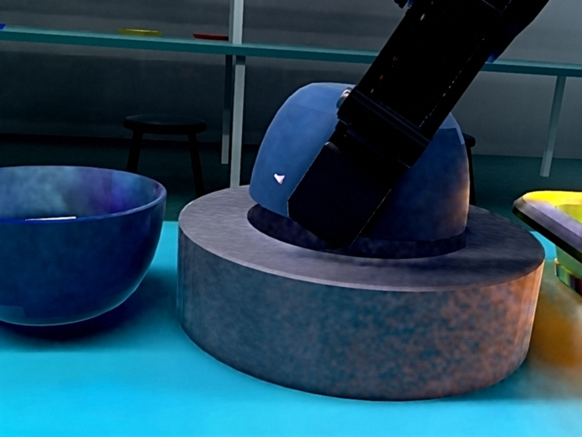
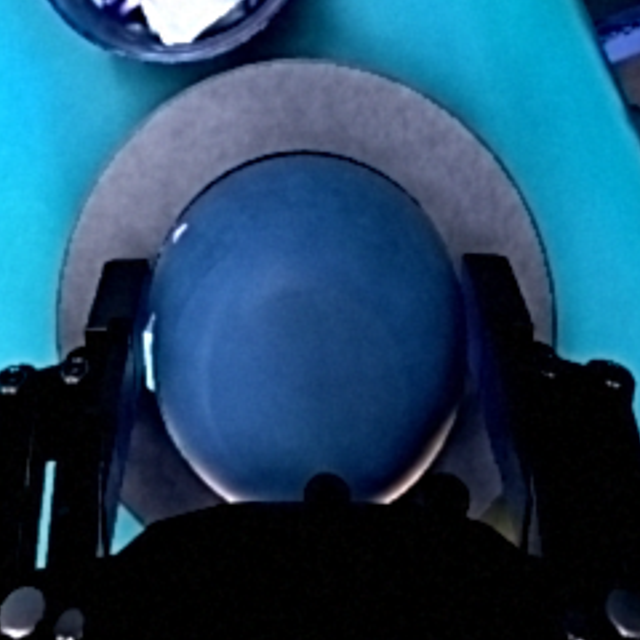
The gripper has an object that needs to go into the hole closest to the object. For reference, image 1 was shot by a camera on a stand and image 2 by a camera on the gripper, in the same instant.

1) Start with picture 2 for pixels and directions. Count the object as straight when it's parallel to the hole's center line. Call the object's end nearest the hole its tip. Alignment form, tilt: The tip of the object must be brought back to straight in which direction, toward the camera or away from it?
The tip must be brought back 4.2° away from the camera.

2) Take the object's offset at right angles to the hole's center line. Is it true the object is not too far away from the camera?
Yes
